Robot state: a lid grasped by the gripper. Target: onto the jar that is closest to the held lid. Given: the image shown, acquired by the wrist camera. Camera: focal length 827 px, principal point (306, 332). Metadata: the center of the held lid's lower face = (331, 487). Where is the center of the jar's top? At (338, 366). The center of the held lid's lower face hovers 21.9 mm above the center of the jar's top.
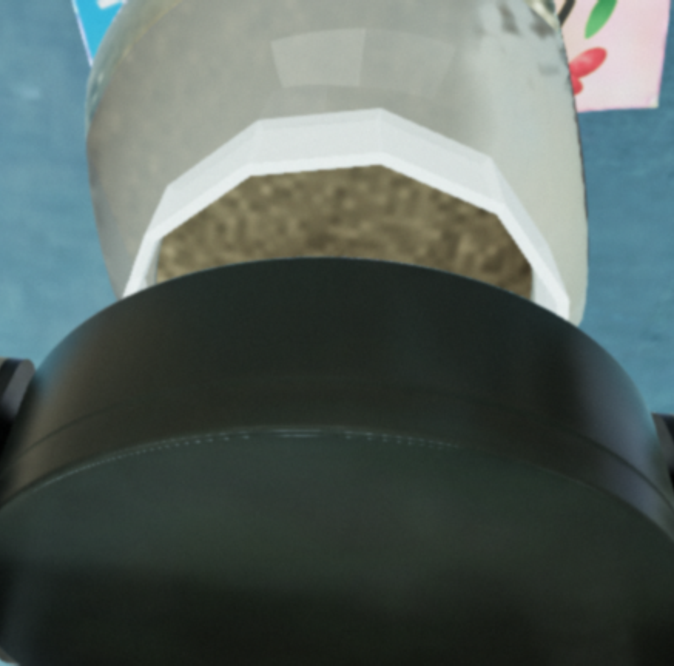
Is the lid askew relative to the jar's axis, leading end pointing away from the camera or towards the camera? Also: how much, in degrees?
11.7° towards
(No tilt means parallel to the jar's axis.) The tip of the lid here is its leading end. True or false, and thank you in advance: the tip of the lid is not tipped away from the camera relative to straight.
True
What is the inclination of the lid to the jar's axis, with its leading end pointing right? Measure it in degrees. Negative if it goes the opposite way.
0.4
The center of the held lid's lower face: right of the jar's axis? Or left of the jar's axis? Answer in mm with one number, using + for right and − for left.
0
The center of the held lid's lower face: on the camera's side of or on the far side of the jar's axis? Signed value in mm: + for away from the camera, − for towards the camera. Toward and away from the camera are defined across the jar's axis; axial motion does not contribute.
0
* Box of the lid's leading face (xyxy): [19, 253, 656, 622]
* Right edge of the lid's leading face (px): (643, 500)
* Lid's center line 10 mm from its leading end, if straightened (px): (328, 562)
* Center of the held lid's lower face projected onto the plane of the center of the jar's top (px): (335, 363)
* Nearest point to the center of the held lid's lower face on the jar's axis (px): (335, 490)
